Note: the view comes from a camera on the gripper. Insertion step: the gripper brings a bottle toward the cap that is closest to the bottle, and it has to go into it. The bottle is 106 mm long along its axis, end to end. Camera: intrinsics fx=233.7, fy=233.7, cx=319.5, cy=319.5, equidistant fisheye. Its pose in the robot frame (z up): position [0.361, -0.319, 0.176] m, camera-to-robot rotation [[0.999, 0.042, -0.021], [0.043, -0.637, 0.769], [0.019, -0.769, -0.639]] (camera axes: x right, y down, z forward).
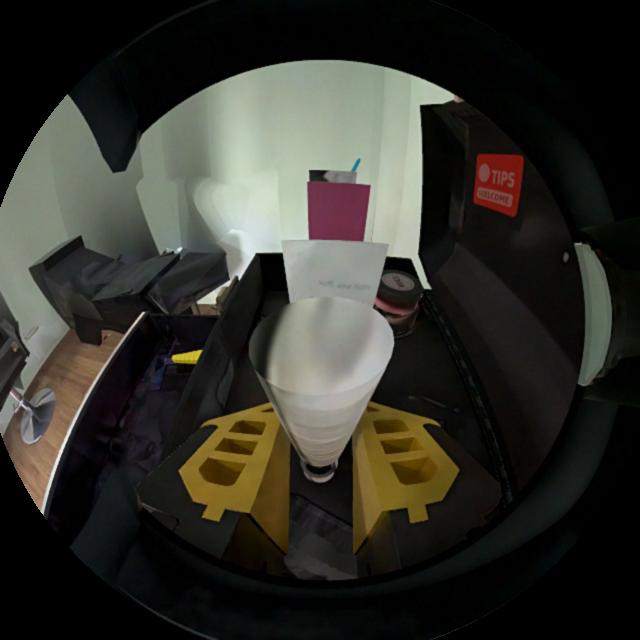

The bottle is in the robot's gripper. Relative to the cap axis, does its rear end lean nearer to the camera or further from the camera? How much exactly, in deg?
nearer, 4 degrees
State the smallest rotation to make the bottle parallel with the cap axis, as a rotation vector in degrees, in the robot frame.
[-4, 0, 0]
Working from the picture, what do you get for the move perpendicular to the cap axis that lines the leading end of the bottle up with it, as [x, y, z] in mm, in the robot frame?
[0.2, -1.8, 0.0]
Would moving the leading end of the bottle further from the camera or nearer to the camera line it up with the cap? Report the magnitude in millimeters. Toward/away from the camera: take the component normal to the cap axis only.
nearer, 1.8 mm
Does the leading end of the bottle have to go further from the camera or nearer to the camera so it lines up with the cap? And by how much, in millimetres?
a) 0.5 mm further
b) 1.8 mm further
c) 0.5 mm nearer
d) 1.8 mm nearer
d
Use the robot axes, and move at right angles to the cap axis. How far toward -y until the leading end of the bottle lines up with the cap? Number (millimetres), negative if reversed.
+1.8
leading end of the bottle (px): [319, 454]
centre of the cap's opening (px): [319, 460]
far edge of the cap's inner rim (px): [319, 447]
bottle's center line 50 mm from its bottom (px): [320, 427]
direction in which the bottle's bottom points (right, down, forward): [-0.01, 0.72, 0.69]
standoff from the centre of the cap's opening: 8.3 mm
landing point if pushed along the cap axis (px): [319, 458]
